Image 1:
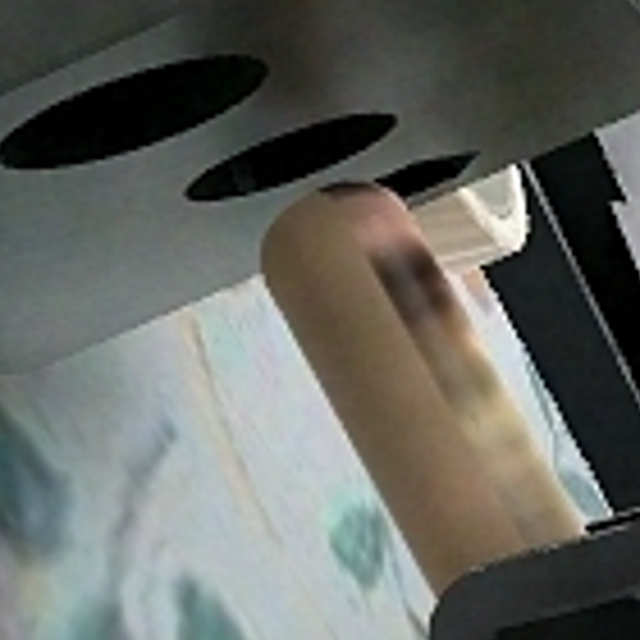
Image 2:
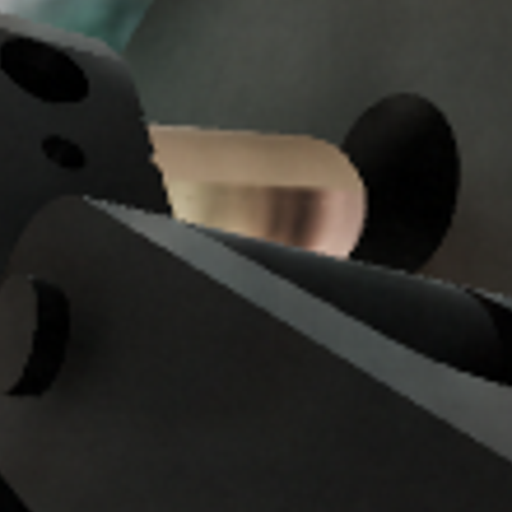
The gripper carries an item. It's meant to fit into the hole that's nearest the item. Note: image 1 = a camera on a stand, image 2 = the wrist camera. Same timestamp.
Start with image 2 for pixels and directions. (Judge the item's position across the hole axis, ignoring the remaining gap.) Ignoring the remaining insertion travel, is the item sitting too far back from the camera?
Yes.
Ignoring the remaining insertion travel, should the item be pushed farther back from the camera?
No.
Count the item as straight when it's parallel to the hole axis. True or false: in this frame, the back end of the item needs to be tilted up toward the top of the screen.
True
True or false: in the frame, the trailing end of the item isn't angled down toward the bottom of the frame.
False
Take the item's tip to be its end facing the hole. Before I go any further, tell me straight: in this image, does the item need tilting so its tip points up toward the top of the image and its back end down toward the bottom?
No
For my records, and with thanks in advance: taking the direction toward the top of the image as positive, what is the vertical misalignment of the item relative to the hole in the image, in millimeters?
-2.7 mm
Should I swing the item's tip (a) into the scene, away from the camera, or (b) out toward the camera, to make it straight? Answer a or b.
b
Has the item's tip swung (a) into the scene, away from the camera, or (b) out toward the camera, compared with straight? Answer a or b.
a
